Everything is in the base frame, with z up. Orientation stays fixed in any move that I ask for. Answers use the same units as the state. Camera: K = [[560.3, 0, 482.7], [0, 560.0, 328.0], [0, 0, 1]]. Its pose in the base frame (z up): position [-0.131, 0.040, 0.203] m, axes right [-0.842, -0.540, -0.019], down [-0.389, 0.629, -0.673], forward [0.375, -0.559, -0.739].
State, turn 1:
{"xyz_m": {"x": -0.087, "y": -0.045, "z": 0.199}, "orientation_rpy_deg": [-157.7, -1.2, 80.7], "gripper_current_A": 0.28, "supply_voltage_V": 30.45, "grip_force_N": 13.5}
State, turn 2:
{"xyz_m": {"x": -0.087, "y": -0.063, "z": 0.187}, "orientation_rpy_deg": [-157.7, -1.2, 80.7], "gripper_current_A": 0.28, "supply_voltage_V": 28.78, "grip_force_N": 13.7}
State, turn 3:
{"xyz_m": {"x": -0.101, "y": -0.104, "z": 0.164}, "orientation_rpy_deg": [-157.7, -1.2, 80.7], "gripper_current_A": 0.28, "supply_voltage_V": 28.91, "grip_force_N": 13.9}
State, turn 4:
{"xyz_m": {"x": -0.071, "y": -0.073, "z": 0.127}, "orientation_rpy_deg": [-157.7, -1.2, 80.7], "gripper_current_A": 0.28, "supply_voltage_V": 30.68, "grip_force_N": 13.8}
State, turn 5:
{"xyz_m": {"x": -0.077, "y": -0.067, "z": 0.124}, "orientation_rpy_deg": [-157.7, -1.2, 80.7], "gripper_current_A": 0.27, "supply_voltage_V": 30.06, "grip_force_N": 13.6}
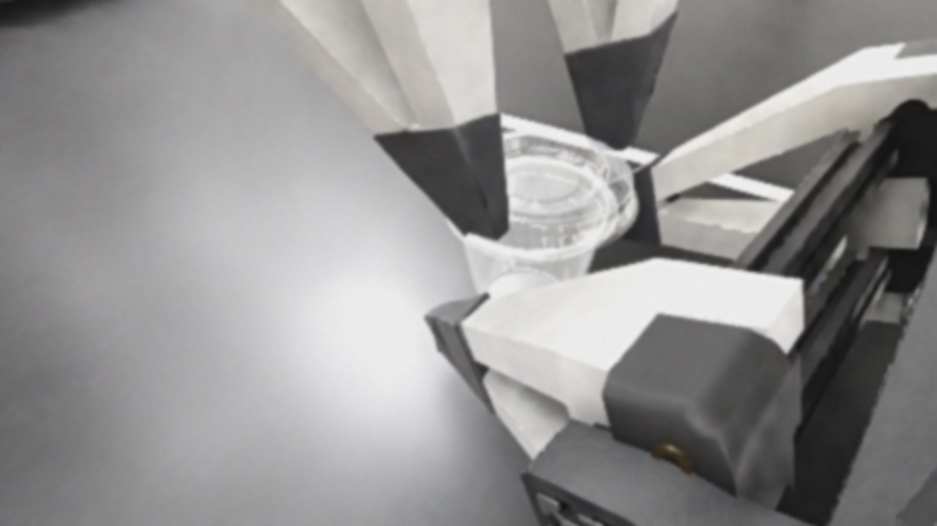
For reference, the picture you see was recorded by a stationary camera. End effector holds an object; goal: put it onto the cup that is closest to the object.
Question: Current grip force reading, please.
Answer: 13.6 N
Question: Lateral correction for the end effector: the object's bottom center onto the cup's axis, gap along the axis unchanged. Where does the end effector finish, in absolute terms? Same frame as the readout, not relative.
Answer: {"x": -0.075, "y": -0.067, "z": 0.124}
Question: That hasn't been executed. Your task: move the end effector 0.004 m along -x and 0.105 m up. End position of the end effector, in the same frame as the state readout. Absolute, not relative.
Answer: {"x": -0.081, "y": -0.067, "z": 0.229}
